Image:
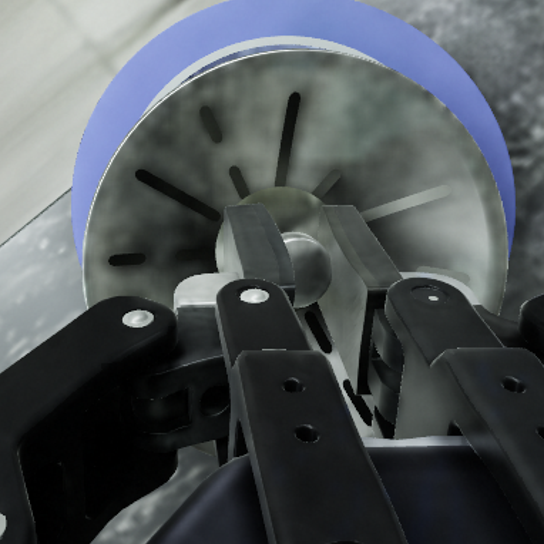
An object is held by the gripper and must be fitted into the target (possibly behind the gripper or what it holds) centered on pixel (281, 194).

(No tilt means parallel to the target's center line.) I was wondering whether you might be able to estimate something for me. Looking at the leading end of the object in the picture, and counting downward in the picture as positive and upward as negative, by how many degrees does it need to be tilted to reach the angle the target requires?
+18°

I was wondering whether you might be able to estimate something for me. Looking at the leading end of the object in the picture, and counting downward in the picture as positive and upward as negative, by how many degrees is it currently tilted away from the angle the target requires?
-18°

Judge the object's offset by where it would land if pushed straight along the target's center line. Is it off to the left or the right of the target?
left

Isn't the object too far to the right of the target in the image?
No

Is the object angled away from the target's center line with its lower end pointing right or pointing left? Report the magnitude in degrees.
left, 12°

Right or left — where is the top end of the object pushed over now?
It is pushed over to the right.

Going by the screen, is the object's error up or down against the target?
The error is down on the screen.

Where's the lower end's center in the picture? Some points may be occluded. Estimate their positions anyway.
(278, 248)

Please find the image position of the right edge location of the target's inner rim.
(449, 189)

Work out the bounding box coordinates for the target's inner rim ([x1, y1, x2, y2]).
[127, 46, 447, 356]

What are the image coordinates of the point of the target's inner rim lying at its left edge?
(125, 200)

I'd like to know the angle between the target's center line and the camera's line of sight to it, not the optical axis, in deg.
10°

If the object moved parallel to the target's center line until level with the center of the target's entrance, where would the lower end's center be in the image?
(279, 256)
